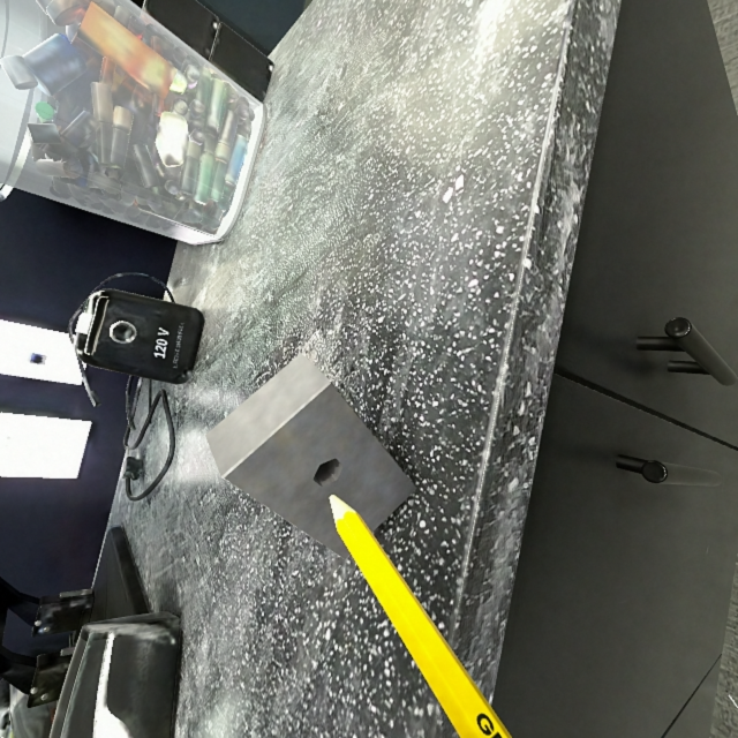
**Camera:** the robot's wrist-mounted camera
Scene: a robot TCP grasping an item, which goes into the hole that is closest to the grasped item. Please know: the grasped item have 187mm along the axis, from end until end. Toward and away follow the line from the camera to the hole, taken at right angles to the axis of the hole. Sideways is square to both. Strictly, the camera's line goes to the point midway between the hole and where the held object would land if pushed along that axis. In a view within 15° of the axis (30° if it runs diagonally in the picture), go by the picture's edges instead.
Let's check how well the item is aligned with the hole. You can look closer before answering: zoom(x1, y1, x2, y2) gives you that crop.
zoom(250, 450, 390, 590)
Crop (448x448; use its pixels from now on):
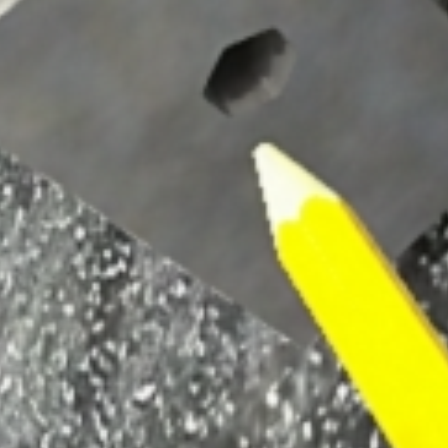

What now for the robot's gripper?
Shift the item 3.4 mm right and 2.7 mm away from the camera. Then push it straight in.
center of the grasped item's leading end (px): (261, 148)
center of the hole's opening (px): (251, 72)
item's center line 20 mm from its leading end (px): (367, 311)
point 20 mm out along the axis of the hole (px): (351, 207)
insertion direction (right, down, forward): [-0.52, -0.41, 0.75]
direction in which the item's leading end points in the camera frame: [-0.50, -0.41, 0.76]
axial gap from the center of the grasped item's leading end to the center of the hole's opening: 10.7 mm
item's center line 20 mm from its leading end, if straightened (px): (373, 308)
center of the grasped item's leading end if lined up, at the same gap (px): (301, 140)
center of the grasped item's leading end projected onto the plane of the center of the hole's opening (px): (213, 78)
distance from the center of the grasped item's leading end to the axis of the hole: 4.3 mm
